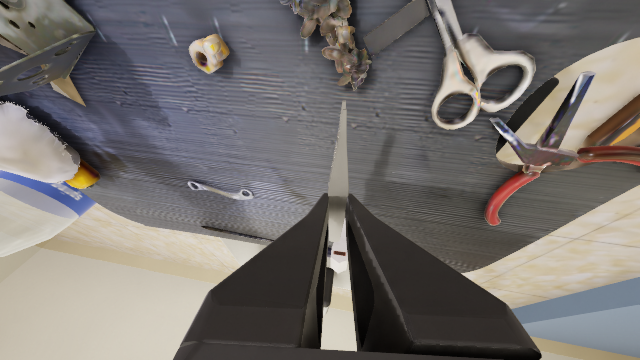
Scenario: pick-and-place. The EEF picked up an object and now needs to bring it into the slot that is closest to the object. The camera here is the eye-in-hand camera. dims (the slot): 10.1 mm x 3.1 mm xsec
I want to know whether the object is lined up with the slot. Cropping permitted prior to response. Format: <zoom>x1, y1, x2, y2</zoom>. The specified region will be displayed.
<zoom>270, 190, 370, 290</zoom>
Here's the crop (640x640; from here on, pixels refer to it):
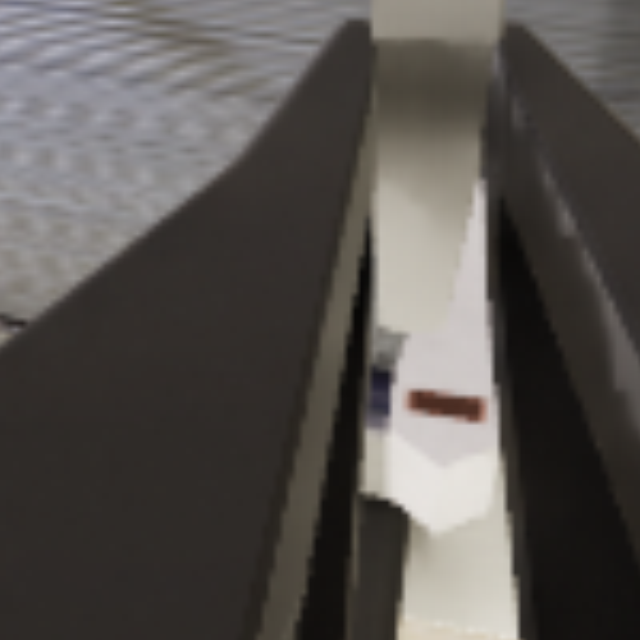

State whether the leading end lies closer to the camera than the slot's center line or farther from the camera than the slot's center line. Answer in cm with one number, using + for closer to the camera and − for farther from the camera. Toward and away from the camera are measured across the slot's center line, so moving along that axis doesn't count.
0.3

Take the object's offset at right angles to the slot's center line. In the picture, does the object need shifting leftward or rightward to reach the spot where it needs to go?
It needs shifting rightward.

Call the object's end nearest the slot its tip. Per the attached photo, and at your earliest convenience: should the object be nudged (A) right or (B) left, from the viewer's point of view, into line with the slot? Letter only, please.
A

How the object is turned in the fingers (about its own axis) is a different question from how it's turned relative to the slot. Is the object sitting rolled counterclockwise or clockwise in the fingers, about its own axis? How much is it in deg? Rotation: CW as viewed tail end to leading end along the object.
0 degrees

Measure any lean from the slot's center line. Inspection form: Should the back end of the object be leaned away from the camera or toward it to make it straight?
The back end should be leaned 5° away from the camera.

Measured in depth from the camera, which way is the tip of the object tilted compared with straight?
Away from the camera

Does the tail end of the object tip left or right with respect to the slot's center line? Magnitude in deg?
Right, 1 degree

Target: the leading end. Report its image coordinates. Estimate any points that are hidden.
(413, 324)

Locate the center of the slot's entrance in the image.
(446, 405)

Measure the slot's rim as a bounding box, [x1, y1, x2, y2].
[410, 389, 483, 421]

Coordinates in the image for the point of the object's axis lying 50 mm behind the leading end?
(426, 120)

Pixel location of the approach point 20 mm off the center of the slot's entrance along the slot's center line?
(452, 342)

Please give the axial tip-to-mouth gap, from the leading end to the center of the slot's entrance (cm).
3.0 cm

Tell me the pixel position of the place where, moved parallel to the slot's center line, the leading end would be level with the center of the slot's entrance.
(409, 422)

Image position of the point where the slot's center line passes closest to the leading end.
(455, 306)
